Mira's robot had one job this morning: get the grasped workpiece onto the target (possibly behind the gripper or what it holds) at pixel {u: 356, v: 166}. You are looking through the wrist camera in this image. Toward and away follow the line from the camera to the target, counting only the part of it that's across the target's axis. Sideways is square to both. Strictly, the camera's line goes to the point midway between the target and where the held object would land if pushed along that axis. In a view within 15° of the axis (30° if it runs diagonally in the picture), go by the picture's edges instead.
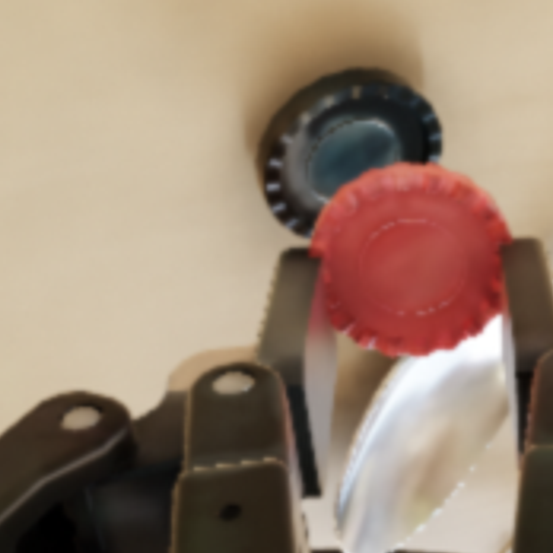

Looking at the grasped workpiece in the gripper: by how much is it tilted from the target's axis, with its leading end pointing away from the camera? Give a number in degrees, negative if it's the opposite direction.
+24
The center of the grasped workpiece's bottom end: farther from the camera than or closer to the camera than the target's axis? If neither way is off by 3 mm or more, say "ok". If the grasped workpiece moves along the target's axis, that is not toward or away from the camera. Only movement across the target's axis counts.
farther
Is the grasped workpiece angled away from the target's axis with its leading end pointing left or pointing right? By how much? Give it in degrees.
right, 13°
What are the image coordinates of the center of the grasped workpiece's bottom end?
(411, 255)
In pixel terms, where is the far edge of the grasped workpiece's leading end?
(452, 334)
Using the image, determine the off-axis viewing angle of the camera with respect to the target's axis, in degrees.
41°
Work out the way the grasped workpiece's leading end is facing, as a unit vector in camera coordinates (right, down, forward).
[-0.06, -0.50, 0.87]
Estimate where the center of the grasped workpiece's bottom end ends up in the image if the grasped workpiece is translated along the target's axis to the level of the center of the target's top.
(367, 188)
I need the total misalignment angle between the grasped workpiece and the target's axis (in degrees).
27°
